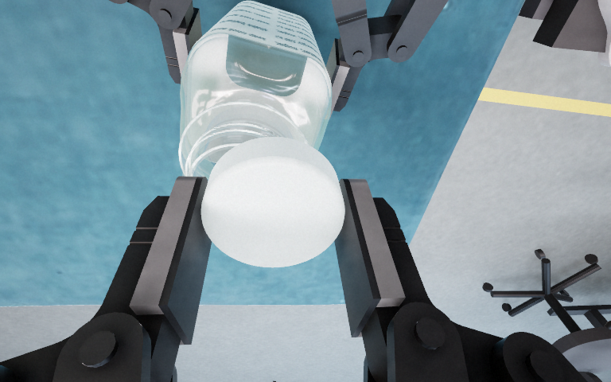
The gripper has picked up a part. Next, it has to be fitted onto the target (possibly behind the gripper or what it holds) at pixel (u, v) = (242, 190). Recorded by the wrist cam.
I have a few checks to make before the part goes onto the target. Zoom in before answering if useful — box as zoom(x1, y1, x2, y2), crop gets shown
zoom(110, 40, 370, 300)
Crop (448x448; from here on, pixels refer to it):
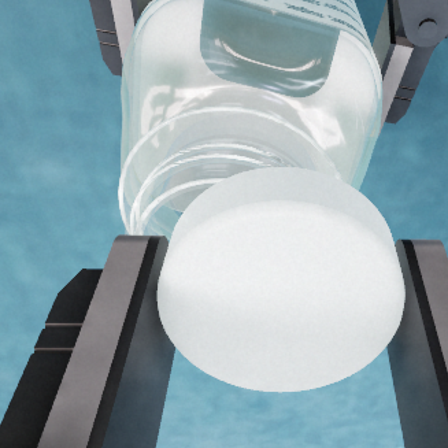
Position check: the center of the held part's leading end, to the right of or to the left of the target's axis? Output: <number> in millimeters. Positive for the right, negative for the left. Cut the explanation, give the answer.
+9.8
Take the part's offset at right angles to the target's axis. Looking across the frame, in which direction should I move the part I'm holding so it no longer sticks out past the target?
To the left.
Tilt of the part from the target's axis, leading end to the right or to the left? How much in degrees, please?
left, 1°
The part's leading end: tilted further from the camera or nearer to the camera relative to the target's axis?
further
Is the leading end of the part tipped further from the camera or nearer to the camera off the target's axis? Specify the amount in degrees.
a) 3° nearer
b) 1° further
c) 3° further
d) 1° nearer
c
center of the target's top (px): [228, 260]
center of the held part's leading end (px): [284, 269]
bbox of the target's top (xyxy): [133, 178, 321, 324]
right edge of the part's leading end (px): [392, 279]
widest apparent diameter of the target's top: 189 px
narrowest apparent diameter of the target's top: 143 px
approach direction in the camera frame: [-0.06, -0.62, 0.78]
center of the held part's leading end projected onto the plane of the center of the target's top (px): [284, 263]
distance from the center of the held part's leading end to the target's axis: 9.8 mm
